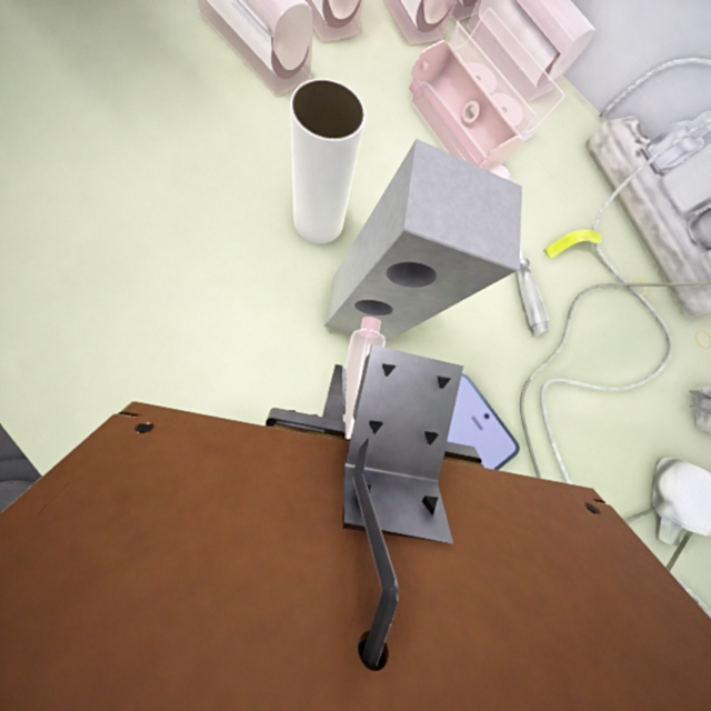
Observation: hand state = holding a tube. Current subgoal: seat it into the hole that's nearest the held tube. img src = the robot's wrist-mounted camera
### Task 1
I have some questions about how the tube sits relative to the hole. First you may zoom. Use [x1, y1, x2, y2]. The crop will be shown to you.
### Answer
[330, 260, 460, 390]
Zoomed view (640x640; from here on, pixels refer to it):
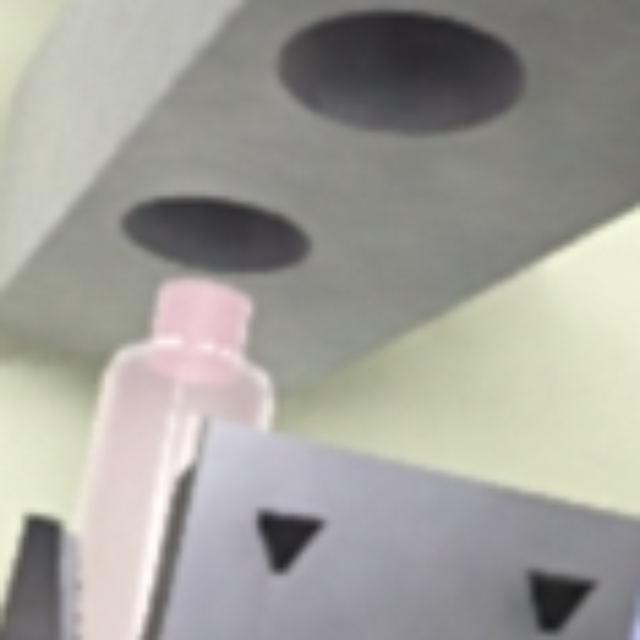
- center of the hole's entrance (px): (215, 237)
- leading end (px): (206, 296)
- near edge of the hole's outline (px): (221, 197)
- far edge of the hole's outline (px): (210, 271)
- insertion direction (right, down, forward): [0.15, -0.96, 0.24]
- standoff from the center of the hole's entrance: 8.9 mm
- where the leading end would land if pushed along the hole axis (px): (216, 228)
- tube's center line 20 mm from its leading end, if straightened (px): (182, 455)
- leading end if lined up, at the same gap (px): (205, 304)
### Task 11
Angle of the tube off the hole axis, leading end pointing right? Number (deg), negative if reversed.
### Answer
2
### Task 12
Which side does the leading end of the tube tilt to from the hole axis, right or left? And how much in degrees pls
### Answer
2 degrees right
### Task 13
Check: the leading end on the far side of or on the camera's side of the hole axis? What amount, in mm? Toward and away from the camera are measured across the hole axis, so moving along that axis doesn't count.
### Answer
2.8 mm to the camera's side
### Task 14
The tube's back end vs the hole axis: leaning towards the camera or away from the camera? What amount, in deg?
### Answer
1 degree away
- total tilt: 2 degrees
